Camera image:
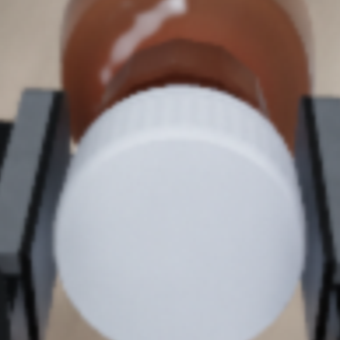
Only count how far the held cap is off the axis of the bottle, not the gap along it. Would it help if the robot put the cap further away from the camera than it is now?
No
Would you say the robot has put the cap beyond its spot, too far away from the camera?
Yes
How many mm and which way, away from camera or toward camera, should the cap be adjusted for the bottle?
1.6 mm toward the camera.
